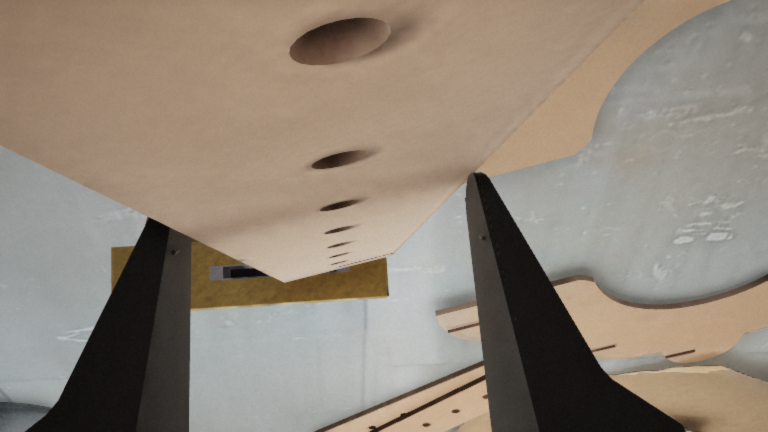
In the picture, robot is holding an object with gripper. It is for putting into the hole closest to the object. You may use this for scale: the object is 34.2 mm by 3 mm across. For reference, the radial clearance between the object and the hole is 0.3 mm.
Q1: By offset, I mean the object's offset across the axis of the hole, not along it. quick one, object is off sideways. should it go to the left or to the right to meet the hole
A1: to the left

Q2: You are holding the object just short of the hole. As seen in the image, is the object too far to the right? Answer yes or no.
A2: Yes

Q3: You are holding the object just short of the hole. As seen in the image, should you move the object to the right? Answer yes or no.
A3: No

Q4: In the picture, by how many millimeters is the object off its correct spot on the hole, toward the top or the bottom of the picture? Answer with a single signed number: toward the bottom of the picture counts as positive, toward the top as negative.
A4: -1.5 mm

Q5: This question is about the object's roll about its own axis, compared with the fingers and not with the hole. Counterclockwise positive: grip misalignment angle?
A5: +11°

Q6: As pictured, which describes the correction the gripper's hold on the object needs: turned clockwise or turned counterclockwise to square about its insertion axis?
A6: It needs to be turned clockwise.

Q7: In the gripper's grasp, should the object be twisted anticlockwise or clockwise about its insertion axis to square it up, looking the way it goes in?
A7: Clockwise

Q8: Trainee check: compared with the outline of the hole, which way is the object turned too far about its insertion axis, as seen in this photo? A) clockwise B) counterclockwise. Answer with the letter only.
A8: B

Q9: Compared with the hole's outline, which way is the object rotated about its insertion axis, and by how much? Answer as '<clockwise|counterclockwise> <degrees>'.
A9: counterclockwise 11

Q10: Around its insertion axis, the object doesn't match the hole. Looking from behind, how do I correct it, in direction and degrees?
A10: Clockwise by 11°
